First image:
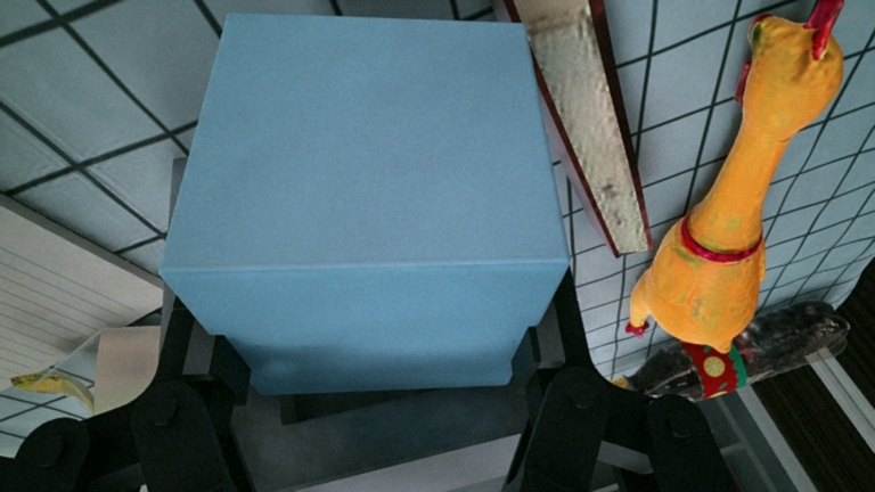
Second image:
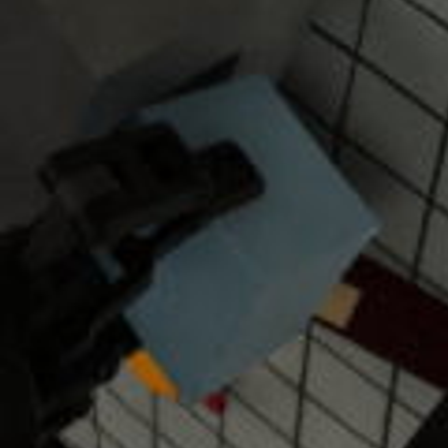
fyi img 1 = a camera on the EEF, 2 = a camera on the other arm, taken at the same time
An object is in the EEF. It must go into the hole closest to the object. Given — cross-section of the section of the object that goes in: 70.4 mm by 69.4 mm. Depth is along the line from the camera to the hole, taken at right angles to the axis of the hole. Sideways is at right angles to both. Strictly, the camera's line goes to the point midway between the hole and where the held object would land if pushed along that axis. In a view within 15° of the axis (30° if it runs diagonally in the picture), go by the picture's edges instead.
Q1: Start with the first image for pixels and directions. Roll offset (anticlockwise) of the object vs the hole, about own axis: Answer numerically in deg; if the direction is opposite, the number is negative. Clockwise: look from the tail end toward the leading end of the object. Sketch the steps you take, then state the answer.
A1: Across its leading end, its midline runs from (274, 286) to (494, 282)
Matched to the hole, that would run from (274, 306) to (490, 264)
So it's rolled about 11° clockwise
=> -11
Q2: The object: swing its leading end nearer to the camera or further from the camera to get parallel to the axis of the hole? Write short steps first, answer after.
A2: Leading end at (386, 284)
50 mm back along its center line: (379, 184)
If it were straight, that would be at (378, 172)
The difference has a component of 11.6 px nearer to the camera
At about 3.01 px/mm, that's 11.6 / 3.01 = 3.9 mm
Its tail end leans asin(3.9 / 50) = 4° that way, so its leading end points further from the camera
=> Nearer
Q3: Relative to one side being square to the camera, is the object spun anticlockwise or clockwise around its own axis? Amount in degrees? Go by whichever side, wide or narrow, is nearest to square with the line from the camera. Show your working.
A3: Across its leading end, its midline runs from (274, 286) to (494, 282)
Square to the camera, that would run from (273, 293) to (493, 276)
So it's rolled about 4° clockwise
=> 4° clockwise
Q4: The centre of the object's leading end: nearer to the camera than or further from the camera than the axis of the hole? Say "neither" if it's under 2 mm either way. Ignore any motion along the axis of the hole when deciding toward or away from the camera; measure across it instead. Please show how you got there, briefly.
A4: The first image: leading end at (386, 284), hole at (385, 294)
The second image: leading end at (163, 153), hole at (155, 144)
Let g be the gap along the axis, d the offset away from the first image's camera, and s the offset to the right in the first image
s ≈ 0.4 mm
In the first image it looks 3.0 mm out along the axis: 0.53 g + 0.85 d = 3.0
In the second image it looks 4.3 mm out along the axis: 0.96 g + 0.2 d + 0.21 s = 4.3
Solving: g = 4.2 mm, d = 0.9 mm
=> neither
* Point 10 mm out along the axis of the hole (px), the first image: (384, 277)
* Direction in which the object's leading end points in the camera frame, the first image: [-0.05, 0.54, 0.84]
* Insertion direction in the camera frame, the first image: [-0.04, 0.60, 0.80]
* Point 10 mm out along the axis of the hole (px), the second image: (172, 166)
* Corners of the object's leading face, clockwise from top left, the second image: (136, 109), (262, 67), (186, 190), (66, 242)
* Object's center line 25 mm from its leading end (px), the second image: (203, 210)
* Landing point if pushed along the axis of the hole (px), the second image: (156, 144)
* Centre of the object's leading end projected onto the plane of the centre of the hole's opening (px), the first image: (386, 291)
